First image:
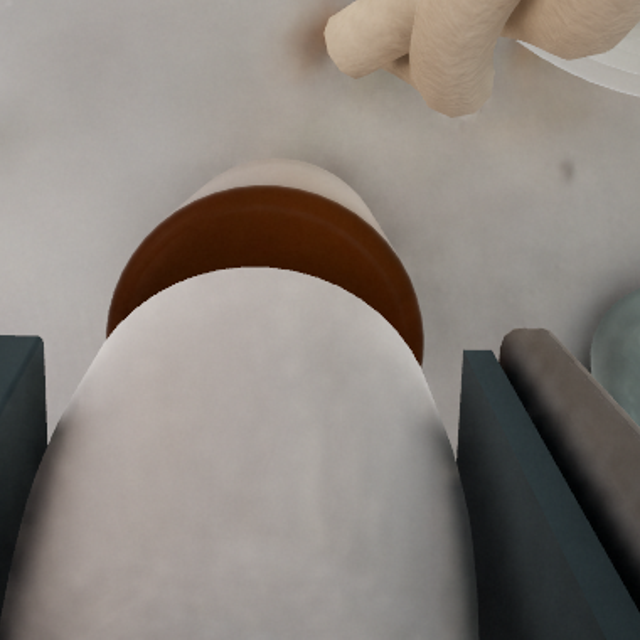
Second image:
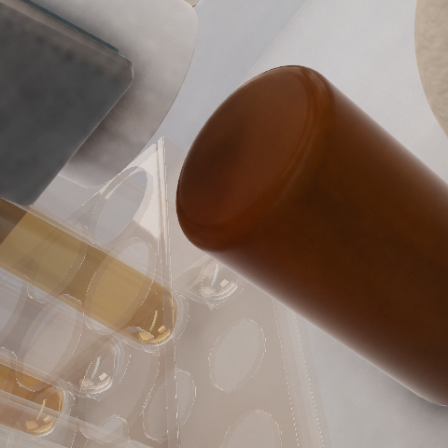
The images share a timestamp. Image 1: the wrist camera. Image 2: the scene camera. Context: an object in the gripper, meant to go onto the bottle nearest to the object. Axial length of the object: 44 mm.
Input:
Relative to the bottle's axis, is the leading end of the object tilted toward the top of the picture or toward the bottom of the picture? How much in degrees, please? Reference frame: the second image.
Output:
5° up
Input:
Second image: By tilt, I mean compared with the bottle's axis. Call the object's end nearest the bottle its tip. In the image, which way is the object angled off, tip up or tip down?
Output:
Tip up
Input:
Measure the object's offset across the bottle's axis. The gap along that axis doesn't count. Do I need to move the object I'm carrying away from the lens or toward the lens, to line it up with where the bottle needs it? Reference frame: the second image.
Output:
I need to move it toward the lens.
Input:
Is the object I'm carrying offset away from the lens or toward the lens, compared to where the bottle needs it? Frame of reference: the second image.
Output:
It's offset away from the lens.
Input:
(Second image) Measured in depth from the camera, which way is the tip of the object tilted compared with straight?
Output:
Toward the camera
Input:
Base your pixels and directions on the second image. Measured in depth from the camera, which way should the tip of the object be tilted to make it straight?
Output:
Away from the camera
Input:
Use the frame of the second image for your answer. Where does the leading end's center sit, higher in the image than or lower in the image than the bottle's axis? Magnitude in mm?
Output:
3.0 mm lower
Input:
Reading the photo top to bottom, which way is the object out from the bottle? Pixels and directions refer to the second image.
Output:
Toward the bottom
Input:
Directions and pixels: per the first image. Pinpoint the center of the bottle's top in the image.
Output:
(266, 350)
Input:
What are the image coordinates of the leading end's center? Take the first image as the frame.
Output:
(255, 440)
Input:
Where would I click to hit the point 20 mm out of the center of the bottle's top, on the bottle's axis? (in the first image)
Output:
(262, 404)
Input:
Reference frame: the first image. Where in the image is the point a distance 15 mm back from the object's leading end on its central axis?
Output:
(248, 526)
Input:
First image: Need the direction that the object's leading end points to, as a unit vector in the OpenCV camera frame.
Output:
[0.02, -0.22, 0.97]
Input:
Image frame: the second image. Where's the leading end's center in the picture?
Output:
(135, 92)
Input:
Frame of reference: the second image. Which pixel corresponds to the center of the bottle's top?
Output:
(240, 145)
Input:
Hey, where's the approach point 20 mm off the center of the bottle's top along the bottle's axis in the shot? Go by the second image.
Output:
(141, 71)
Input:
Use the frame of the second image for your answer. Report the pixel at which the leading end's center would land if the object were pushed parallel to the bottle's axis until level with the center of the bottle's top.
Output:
(223, 157)
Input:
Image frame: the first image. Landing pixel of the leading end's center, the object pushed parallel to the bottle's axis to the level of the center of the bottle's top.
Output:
(260, 385)
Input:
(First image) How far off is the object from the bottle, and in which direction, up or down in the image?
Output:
3.5 mm down
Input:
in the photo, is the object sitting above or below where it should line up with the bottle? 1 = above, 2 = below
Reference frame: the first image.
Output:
2
